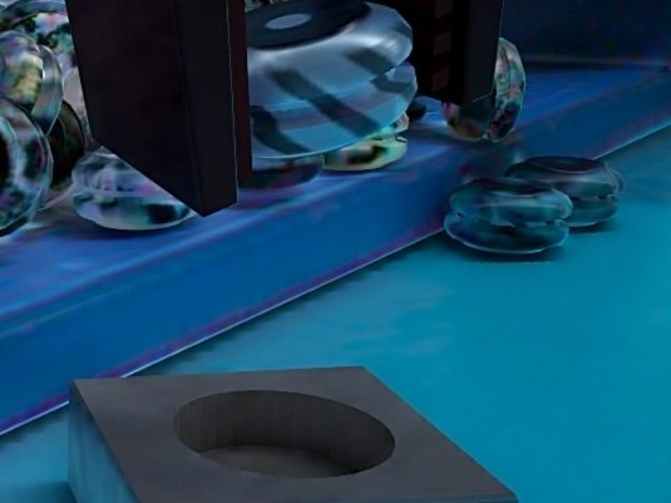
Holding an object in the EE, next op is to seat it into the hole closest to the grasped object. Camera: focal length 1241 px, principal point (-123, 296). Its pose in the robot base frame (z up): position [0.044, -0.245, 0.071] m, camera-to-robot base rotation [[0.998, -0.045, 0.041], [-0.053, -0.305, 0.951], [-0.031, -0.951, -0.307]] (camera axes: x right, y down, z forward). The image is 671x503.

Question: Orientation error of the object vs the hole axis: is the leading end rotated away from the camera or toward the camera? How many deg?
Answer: away, 11°
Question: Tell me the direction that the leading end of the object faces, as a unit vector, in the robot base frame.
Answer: [0.25, 0.10, -0.96]
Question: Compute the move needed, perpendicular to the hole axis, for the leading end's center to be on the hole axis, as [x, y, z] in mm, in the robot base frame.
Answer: [-1.6, -3.9, 0.0]
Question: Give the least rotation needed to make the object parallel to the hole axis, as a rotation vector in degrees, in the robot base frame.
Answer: [-6, 14, 0]
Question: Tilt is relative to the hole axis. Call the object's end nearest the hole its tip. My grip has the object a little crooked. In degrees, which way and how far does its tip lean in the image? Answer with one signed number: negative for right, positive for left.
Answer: -11°
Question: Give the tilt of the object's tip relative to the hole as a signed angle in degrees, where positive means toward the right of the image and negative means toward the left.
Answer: +11°
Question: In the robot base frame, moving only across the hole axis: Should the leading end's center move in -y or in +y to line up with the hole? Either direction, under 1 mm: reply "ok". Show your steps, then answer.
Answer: Move right ≈ 0.0 mm, along [0.93, -0.37, 0.00]
Move away from the camera ≈ -4.2 mm, along [0.37, 0.93, 0.00]
y: 0.0 × -0.37 + -4.2 × 0.93 = -3.9 mm
Answer: -y
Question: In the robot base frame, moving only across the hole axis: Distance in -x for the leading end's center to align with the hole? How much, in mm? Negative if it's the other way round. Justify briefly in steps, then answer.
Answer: Move right ≈ 0.0 mm, along [0.93, -0.37, 0.00]
Move away from the camera ≈ -4.2 mm, along [0.37, 0.93, 0.00]
x: 0.0 × 0.93 + -4.2 × 0.37 = -1.6 mm
Answer: 1.6
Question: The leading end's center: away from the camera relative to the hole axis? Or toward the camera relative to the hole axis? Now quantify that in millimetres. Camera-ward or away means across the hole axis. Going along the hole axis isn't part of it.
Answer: away, 4.2 mm
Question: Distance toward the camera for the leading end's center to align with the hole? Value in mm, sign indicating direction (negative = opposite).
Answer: 4.2
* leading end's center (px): (303, 131)
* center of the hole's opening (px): (280, 430)
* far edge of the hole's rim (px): (283, 391)
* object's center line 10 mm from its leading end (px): (290, 39)
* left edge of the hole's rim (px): (172, 419)
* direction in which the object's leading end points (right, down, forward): [0.27, 0.87, 0.40]
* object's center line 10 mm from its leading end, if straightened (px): (310, 34)
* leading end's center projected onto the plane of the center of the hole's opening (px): (281, 415)
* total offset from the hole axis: 4.2 mm
